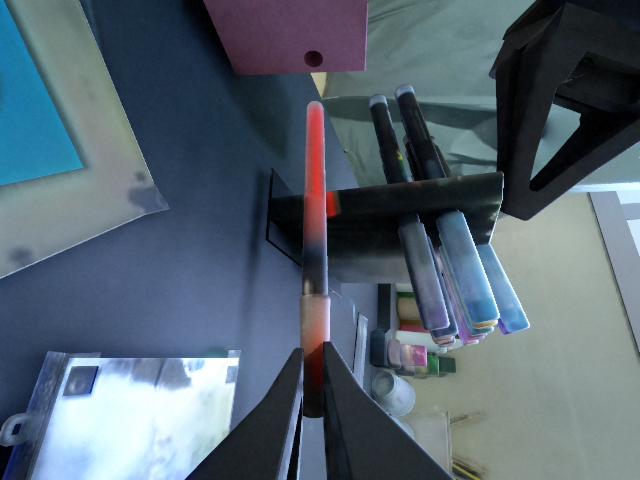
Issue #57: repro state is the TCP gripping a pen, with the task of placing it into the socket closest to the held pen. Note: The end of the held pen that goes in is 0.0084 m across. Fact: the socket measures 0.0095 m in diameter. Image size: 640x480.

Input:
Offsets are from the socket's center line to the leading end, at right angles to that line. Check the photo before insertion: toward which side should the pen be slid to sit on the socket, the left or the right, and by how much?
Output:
The left, 2.9 mm
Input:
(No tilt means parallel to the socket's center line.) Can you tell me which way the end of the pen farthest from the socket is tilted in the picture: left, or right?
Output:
Right
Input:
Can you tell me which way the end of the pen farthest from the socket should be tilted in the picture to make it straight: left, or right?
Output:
Left
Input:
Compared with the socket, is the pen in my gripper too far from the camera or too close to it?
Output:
It's too far from the camera.
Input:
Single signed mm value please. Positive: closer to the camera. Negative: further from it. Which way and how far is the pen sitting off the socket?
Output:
-2.3
